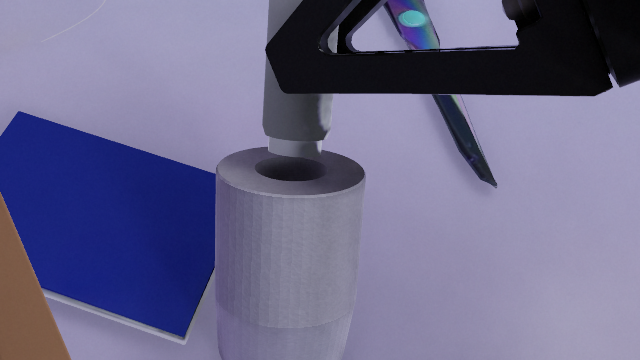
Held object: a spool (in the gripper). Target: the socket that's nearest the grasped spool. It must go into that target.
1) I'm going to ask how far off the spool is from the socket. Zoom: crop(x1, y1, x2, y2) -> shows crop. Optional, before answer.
crop(220, 50, 360, 190)
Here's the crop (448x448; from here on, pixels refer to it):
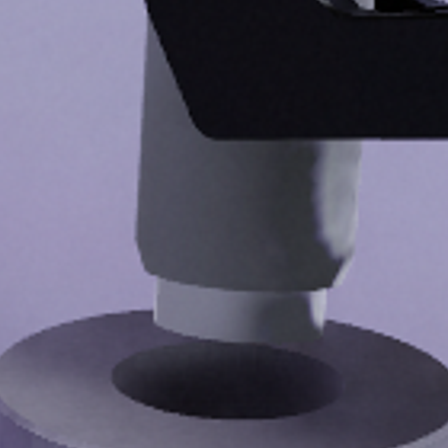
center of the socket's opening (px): (228, 379)
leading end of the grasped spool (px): (238, 328)
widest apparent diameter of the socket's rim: 235 px
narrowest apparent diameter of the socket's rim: 77 px
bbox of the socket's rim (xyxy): [110, 342, 345, 420]
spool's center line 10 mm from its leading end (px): (246, 211)
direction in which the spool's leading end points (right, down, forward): [-0.07, 0.97, 0.22]
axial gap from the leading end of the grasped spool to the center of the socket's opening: 0.0048 m
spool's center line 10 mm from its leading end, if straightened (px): (243, 214)
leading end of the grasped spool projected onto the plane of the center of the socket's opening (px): (236, 381)
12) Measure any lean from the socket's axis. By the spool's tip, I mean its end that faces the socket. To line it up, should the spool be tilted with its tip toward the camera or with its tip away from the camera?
Tilt it 7° with its tip away from the camera.
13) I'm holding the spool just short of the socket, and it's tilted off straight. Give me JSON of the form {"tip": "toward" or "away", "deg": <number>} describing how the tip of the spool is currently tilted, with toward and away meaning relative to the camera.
{"tip": "toward", "deg": 7}
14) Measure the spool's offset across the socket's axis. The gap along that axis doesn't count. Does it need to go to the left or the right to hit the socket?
left
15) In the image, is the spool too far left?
No
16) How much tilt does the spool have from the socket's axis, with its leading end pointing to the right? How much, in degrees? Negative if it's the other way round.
-1
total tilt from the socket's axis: 7°
